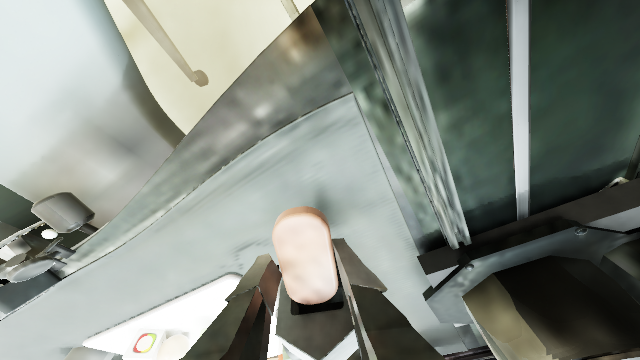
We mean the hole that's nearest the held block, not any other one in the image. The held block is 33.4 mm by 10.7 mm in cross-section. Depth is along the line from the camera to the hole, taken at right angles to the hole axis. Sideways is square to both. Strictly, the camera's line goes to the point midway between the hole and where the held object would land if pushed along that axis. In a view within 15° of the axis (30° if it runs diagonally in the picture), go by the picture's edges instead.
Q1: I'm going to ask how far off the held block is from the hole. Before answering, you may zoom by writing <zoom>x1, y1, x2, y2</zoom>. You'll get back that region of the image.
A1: <zoom>230, 180, 380, 330</zoom>
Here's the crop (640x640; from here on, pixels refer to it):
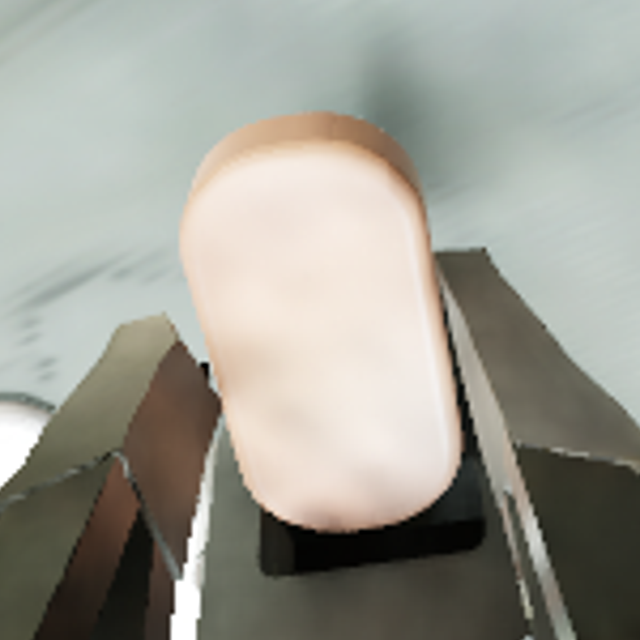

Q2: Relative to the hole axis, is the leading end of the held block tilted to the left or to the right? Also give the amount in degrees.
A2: Left, 8°

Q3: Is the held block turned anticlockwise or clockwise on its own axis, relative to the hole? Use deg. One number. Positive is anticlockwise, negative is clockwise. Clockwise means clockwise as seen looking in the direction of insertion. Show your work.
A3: Across its leading end, its midline runs from [314, 511] to [418, 496]
Matched to the hole, that would run from [314, 510] to [418, 498]
So it's rolled about 2° anticlockwise
Answer: 2

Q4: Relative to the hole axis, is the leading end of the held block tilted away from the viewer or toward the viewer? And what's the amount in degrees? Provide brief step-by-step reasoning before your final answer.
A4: Leading end at [366, 504]
50 mm back along its center line: [308, 239]
If it were straight, that would be at [288, 320]
The difference has a component of 72.5 px away from the viewer
At about 6.08 px/mm, that's 72.5 / 6.08 = 11.9 mm
Its tail end leans asin(11.9 / 50) = 14° that way, so its leading end points toward the viewer
Answer: Toward, 14°

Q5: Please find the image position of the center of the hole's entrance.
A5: [369, 517]

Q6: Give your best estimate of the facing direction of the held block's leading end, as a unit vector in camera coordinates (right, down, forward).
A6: [0.15, 0.93, 0.33]

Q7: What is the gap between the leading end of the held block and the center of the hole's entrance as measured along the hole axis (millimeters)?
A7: 3.5 mm

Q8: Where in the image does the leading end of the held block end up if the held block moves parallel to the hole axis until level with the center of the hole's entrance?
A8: [370, 514]
